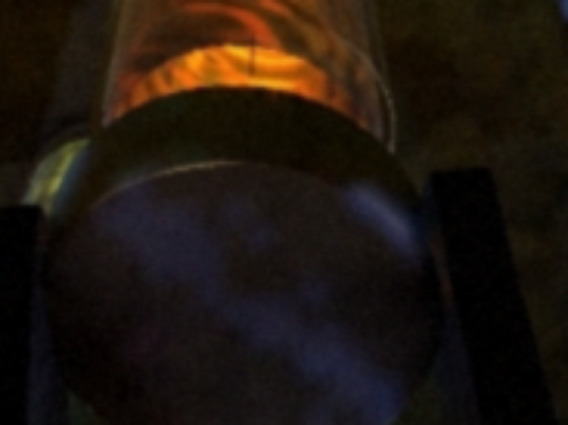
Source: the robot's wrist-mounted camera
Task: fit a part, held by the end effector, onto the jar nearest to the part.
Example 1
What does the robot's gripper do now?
Swing the part's rear end 5° to the far side, pivoting on its leading end. Move the part 0.6 mm to the near side. Then guide it straight on.
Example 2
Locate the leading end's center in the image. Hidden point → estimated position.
(235, 250)
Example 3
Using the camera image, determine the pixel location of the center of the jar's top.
(237, 201)
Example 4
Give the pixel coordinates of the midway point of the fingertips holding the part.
(226, 202)
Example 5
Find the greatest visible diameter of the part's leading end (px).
378
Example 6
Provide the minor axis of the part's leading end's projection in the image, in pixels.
304
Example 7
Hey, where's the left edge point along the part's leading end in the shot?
(46, 237)
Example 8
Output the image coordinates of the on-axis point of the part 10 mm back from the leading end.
(233, 307)
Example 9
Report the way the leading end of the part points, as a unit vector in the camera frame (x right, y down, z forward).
[0.09, -0.48, 0.87]
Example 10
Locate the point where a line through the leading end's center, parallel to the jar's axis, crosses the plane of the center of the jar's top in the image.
(238, 205)
